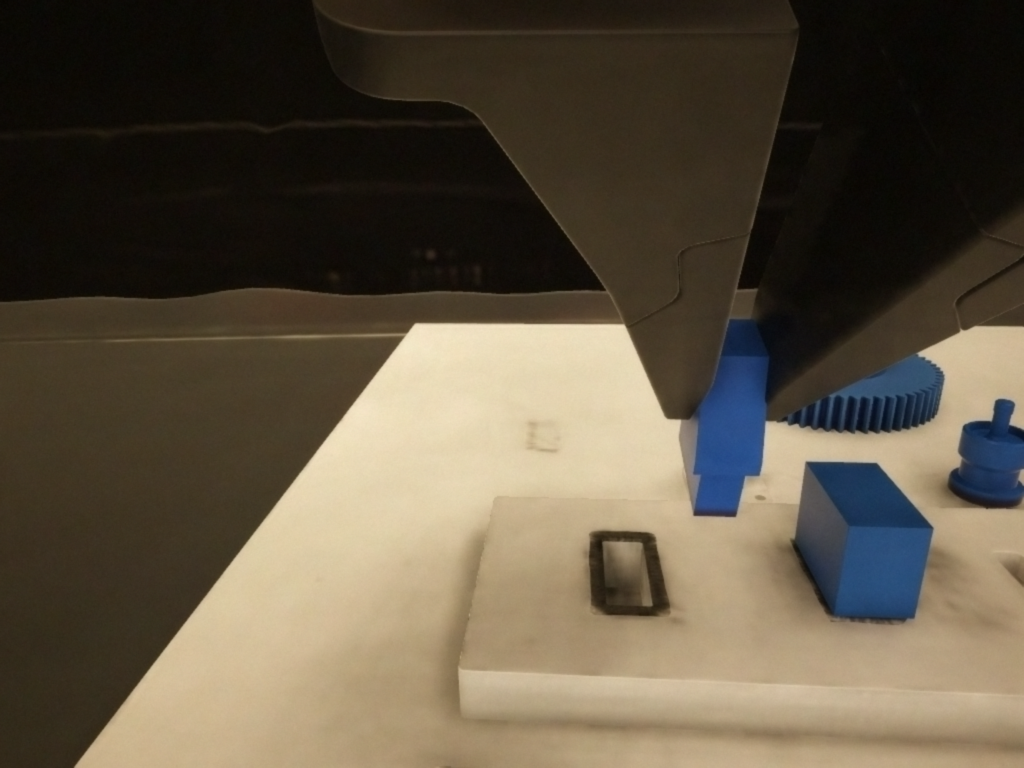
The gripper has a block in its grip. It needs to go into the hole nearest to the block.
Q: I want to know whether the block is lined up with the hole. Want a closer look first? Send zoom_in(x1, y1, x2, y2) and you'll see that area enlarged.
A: zoom_in(490, 260, 990, 760)
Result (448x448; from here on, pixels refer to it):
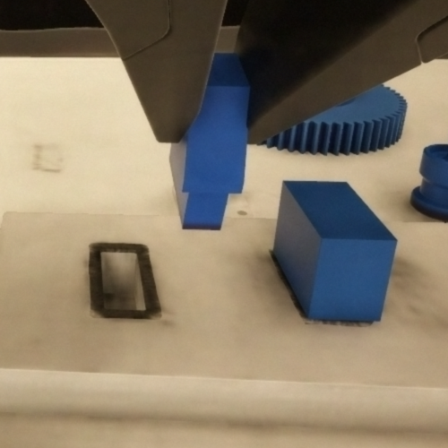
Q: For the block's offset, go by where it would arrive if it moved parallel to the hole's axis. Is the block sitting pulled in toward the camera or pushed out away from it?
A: Pushed out away from the camera, 4.0 mm.
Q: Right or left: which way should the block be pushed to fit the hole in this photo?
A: It should be pushed to the left.
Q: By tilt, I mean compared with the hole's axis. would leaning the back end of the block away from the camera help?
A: yes
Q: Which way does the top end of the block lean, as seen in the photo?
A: Right
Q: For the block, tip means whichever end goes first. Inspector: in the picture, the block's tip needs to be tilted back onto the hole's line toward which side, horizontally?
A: Right
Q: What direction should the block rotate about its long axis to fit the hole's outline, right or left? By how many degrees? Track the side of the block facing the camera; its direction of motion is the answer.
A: Left, 1°
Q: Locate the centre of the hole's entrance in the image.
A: (121, 277)
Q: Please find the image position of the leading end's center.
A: (193, 192)
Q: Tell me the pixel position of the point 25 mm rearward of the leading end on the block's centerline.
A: (214, 77)
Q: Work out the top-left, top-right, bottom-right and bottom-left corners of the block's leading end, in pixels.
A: (168, 158), (202, 159), (220, 230), (182, 229)
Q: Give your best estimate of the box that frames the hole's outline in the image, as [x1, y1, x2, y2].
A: [99, 248, 147, 310]
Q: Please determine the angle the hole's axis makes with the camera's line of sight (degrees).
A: 56°
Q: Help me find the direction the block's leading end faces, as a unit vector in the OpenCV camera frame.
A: [0.02, 0.81, 0.59]
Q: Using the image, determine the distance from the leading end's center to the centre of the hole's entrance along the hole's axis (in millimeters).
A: 17.2 mm
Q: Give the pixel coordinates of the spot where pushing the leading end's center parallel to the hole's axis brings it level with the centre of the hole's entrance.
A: (186, 272)
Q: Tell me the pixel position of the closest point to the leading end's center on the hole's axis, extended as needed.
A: (125, 196)
